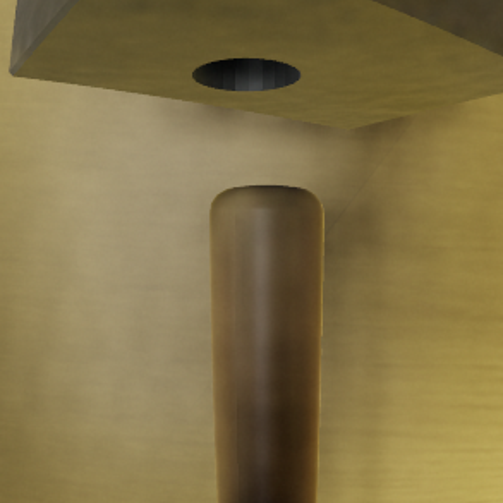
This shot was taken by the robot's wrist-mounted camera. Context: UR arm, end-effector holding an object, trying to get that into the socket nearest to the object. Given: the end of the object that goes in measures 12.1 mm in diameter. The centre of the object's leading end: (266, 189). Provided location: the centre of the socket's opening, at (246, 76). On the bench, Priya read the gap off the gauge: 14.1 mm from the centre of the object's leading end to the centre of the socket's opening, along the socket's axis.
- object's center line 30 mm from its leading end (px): (266, 465)
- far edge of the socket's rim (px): (247, 91)
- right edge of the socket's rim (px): (301, 76)
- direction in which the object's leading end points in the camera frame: [0.00, -1.00, 0.06]
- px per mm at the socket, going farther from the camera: 2.6
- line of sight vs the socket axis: 72.1°
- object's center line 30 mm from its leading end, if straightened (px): (269, 465)
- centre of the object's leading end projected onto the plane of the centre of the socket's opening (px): (266, 64)
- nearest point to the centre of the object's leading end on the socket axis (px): (246, 194)

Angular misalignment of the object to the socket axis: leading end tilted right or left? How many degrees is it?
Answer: right, 0.7°

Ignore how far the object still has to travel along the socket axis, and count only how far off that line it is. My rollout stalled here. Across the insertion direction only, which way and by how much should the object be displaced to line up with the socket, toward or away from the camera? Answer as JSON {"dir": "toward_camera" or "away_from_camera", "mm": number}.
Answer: {"dir": "away_from_camera", "mm": 4}

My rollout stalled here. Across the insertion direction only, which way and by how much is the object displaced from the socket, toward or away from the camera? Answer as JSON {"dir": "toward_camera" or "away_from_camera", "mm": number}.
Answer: {"dir": "toward_camera", "mm": 4}
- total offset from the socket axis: 5 mm
